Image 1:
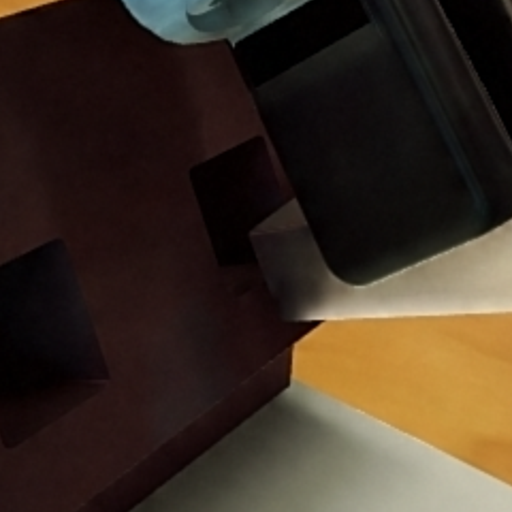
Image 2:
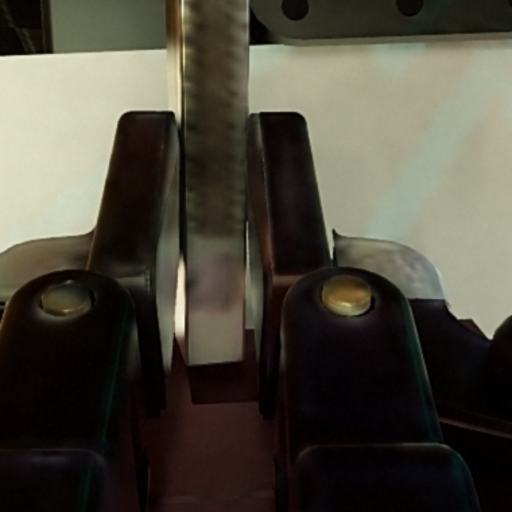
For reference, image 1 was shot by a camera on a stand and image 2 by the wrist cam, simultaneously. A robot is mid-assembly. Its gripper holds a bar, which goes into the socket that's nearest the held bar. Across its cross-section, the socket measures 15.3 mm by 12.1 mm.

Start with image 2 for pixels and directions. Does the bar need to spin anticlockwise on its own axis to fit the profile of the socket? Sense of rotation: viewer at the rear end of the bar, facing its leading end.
no
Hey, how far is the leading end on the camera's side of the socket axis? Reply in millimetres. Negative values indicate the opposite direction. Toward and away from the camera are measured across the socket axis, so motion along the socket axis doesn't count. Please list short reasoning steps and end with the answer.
Image 2: leading end at (209,350), socket at (228,376)
Image 1: leading end at (287,258), socket at (247,214)
Let g be the gap along the axis, d the offset away from image 2's camera, and s the offset to the right in image 2
s ≈ -3.0 mm
In image 2 it looks 4.2 mm out along the axis: 0.87 g + 0.49 d + 0.01 s = 4.2
In image 1 it looks 5.4 mm across the axis (down is positive): 0.98 d + 0.2 s = 5.4
Solving: g = 1.4 mm, d = 6.1 mm
Answer: -6.1
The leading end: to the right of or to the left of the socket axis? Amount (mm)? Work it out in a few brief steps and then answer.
Leading end at (209,350), socket at (228,376)
Gap along the axis ≈ 1.4 mm
Pushed straight in, it lands at (209,357)
Its miss has a component of 19.4 px to the left
Scale that way ≈ 6.52 px/mm
Offset = 19.4 / 6.52 = 3.0 mm
Answer: 3.0 mm left
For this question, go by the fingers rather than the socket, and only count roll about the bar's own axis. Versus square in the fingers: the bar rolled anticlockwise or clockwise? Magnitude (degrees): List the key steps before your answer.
Across its leading end, its midline runs from (180,352) to (237,347)
Square in the fingers, that would run from (179,350) to (238,350)
So it's rolled about 11° anticlockwise
Answer: 11° anticlockwise
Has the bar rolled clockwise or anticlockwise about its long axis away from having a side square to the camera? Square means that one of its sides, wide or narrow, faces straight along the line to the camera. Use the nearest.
anticlockwise
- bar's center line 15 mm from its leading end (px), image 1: (389,248)
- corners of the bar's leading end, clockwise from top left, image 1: (242,233), (293,194), (328,281), (280,324)
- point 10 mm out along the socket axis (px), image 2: (228,316)
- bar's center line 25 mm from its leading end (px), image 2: (207,195)
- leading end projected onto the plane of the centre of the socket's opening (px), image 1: (278,259)
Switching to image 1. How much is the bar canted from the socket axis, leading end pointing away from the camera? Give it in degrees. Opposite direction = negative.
0
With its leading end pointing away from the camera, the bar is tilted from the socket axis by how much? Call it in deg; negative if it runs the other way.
0
